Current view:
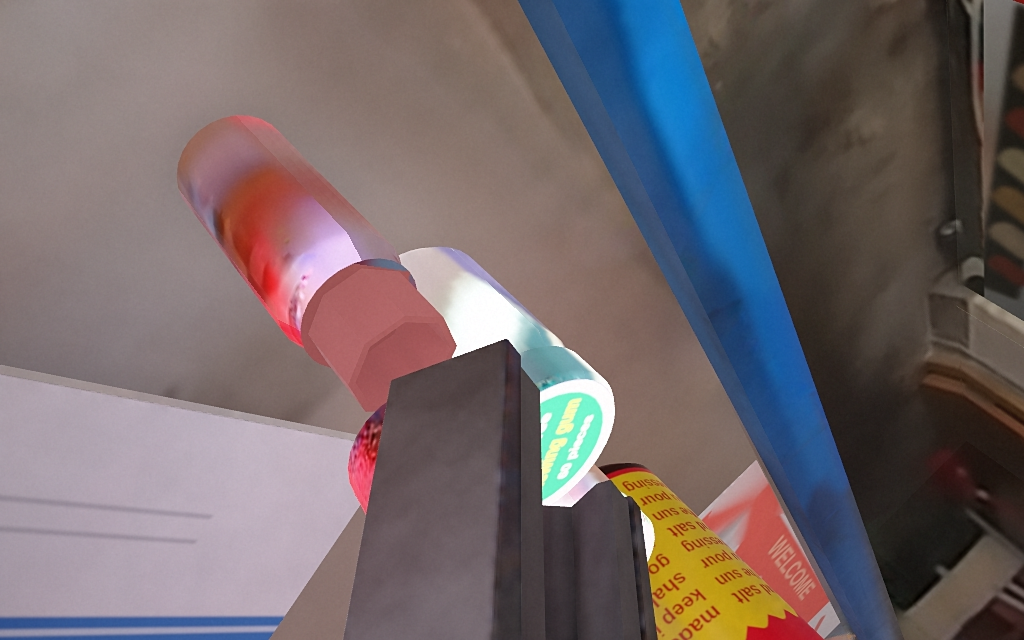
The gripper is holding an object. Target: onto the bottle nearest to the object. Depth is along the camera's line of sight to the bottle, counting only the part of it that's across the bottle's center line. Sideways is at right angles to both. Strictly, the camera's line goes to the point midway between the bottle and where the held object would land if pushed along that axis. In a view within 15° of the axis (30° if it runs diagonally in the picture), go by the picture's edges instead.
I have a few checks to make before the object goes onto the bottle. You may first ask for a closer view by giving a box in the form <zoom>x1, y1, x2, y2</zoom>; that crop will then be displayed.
<zoom>190, 230, 520, 560</zoom>
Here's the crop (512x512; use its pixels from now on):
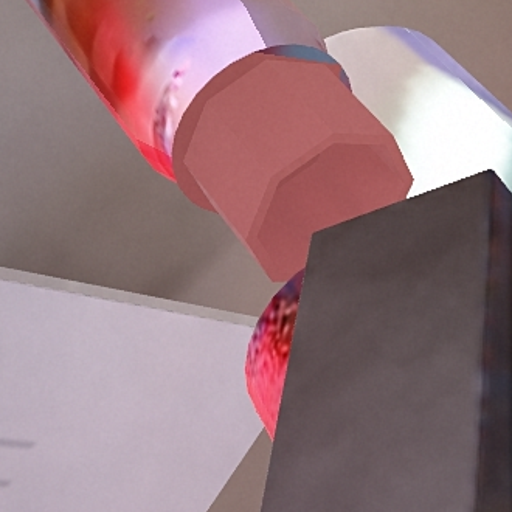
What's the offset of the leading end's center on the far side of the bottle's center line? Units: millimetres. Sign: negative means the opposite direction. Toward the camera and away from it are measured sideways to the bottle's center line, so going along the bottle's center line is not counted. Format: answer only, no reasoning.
0.3
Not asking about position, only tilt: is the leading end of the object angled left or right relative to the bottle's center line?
right
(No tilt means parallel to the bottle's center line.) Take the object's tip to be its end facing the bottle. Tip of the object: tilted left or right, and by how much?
Right by 3°
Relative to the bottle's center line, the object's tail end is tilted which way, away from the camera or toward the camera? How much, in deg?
toward, 11 deg
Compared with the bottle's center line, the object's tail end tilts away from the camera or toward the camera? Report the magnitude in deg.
toward, 11 deg
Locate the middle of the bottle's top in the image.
[332, 209]
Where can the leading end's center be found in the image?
[364, 341]
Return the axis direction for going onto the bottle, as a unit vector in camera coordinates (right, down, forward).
[-0.57, -0.54, 0.62]
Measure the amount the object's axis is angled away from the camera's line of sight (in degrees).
42 deg
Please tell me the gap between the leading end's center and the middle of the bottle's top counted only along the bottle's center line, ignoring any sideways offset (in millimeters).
18.5 mm
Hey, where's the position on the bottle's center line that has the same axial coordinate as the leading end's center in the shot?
[411, 299]
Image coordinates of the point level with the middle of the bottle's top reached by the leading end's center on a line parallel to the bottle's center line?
[288, 247]
